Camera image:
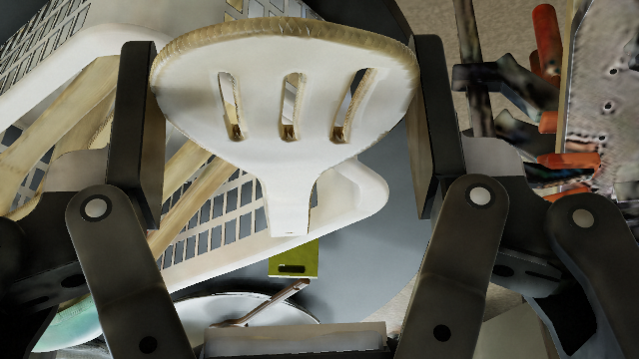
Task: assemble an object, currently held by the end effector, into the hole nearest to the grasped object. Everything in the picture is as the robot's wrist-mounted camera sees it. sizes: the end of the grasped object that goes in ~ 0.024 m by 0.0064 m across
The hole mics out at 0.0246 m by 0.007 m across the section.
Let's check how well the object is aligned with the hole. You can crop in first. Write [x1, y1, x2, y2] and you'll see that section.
[230, 190, 330, 290]
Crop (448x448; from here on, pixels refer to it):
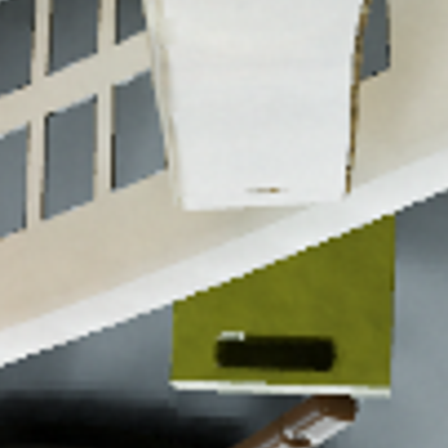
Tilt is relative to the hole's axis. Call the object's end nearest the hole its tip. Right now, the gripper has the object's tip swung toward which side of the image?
Left
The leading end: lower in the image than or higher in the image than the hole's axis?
Higher
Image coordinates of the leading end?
(259, 183)
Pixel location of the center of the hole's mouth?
(275, 352)
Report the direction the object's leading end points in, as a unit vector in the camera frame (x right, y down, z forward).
[-0.05, 0.19, 0.98]
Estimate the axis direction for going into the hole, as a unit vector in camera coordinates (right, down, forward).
[-0.02, 0.18, 0.98]
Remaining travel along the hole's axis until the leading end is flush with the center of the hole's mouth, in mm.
Can't tell exactly from nearly end-on: about 206 to 271 mm. A look from the side would help.
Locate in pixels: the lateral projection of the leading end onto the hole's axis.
(239, 262)
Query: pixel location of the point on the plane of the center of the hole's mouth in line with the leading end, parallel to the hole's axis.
(288, 300)
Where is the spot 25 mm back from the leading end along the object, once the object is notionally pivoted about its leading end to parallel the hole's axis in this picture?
(254, 162)
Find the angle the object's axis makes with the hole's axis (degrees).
2
